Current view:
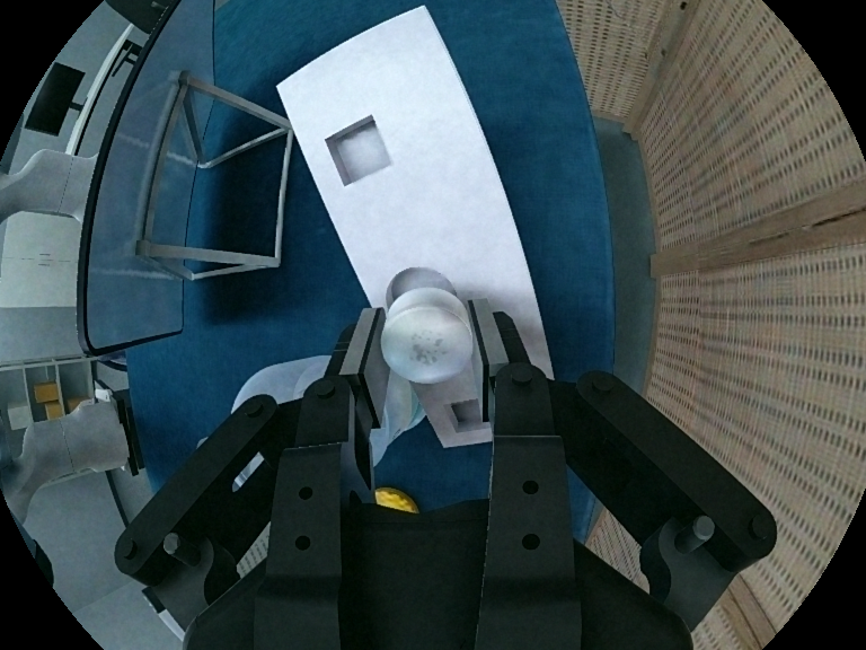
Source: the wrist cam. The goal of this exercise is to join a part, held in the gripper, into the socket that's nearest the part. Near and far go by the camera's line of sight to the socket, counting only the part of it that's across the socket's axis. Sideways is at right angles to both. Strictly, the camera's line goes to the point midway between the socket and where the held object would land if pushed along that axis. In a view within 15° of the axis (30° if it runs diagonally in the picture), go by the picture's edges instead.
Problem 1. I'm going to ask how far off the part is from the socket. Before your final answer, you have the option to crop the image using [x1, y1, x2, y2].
[330, 210, 550, 430]
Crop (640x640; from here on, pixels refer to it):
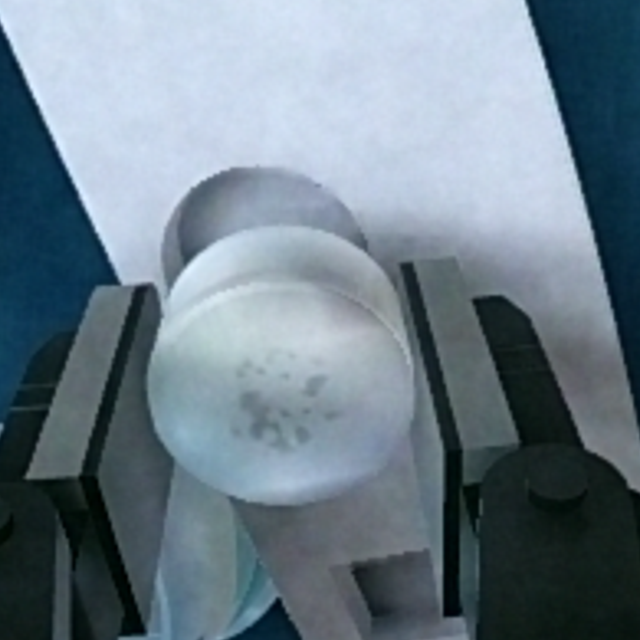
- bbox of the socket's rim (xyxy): [162, 165, 371, 361]
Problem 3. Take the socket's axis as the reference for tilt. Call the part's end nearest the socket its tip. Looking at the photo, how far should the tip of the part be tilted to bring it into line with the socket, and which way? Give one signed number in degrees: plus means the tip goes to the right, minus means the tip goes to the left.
8.8°
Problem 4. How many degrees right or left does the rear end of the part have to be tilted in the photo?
8.8° left.
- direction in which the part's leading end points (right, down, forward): [0.01, -0.48, 0.88]
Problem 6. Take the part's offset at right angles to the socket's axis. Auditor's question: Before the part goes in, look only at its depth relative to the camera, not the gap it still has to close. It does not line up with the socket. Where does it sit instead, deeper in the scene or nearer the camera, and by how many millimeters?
Nearer the camera, 5.6 mm
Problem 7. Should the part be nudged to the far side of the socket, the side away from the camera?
Yes
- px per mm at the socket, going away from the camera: 5.9
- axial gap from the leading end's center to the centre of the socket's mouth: 25.7 mm
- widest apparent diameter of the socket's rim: 214 px
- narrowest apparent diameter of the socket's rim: 190 px
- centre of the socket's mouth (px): (264, 268)
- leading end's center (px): (283, 337)
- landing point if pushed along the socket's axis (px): (316, 254)
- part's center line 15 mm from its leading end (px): (280, 403)
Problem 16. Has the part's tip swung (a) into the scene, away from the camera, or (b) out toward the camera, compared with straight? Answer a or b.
a
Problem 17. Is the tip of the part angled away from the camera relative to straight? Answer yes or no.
yes
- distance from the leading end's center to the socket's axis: 8.4 mm
